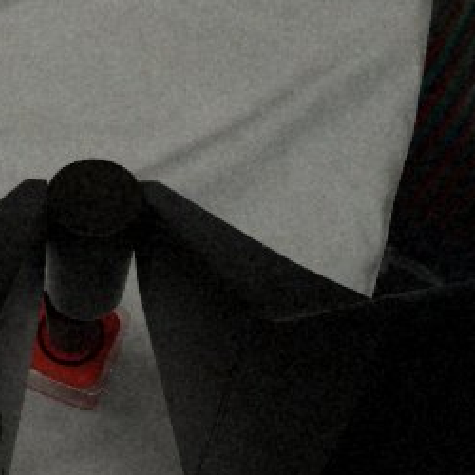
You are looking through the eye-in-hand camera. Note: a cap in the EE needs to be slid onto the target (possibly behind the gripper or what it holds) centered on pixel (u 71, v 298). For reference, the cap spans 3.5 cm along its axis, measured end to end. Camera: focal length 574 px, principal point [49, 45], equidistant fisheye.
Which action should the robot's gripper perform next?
Swing the cap's tail end 7.1° closer to the camera, pivoting on its bottom. Move the cap 3.0 mm left and 1.9 mm closer to the camera. Then slide it straight on.

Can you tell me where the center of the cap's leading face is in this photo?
[85, 286]

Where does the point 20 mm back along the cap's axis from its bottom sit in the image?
[90, 239]

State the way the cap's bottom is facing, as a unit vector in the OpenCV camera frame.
[0.00, 0.77, 0.63]

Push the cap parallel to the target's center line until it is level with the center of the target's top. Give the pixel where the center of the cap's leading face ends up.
[85, 291]

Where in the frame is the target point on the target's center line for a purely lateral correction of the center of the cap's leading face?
[71, 293]
